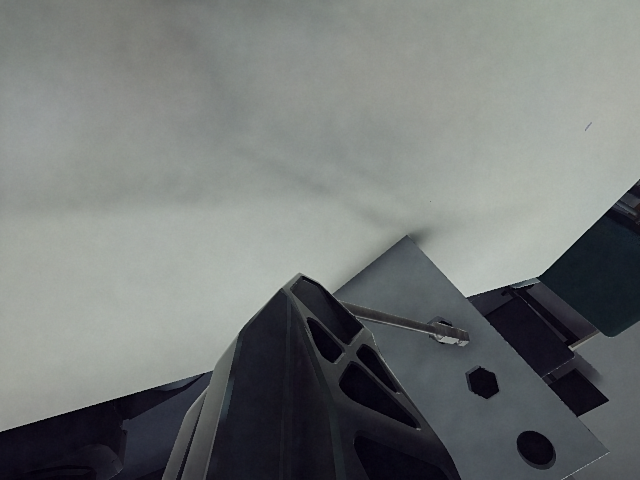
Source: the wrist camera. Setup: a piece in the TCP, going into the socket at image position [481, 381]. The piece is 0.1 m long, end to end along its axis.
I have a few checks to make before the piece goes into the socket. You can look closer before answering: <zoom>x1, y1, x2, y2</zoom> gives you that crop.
<zoom>400, 250, 560, 410</zoom>
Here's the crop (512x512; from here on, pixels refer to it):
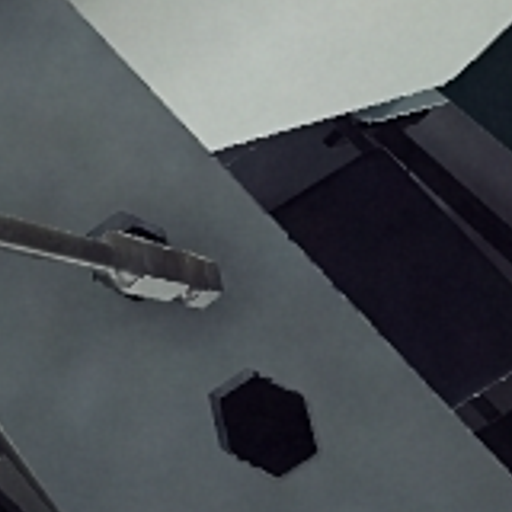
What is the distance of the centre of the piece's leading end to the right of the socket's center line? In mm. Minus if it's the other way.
-2.6
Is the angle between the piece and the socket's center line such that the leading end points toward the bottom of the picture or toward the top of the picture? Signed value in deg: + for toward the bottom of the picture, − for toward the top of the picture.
-2
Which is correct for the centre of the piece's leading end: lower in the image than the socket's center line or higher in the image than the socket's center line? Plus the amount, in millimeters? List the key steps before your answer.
Leading end at (199, 280), socket at (261, 422)
Gap along the axis ≈ 11.7 mm
Pushed straight in, it lands at (211, 294)
Its miss has a component of 132.4 px toward the top of the picture
Scale that way ≈ 7.92 px/mm
Offset = 132.4 / 7.92 = 16.7 mm
Final answer: 16.7 mm higher
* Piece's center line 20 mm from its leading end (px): (135, 265)
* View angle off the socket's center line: 5°
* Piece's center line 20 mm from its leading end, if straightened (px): (174, 253)
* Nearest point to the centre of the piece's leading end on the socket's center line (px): (252, 417)
